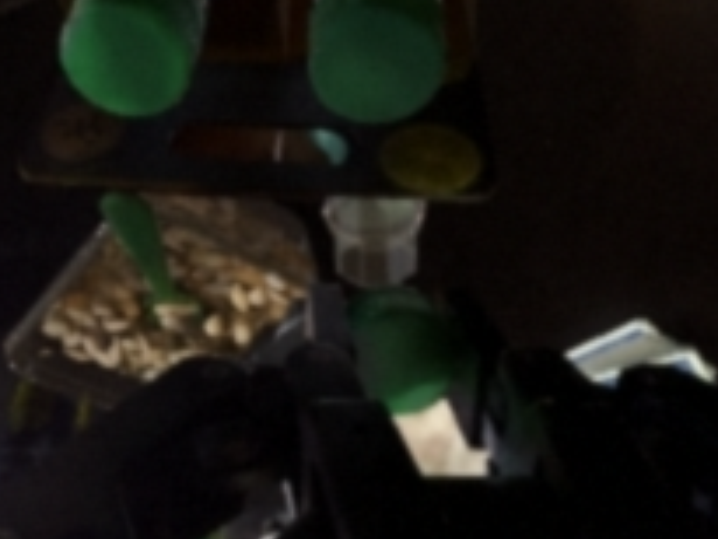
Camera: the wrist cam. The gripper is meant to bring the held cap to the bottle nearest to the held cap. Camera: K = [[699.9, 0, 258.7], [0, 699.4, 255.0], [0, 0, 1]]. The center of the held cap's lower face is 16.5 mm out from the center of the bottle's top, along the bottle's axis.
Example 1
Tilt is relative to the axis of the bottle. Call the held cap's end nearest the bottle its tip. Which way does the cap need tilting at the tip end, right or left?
Right
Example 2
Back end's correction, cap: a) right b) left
b
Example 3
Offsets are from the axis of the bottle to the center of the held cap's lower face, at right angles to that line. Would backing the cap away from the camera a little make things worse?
Yes
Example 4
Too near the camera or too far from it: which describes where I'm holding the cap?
Too far from it.
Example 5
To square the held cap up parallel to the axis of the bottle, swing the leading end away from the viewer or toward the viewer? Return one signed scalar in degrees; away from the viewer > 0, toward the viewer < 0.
-34
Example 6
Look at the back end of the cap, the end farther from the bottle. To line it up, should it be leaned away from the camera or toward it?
Away
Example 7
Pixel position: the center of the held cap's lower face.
(386, 332)
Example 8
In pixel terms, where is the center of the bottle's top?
(375, 262)
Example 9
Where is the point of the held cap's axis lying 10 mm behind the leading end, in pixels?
(393, 348)
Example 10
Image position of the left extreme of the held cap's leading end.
(334, 336)
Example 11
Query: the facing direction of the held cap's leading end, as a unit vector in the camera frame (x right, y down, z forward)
[0.01, -0.25, 0.97]
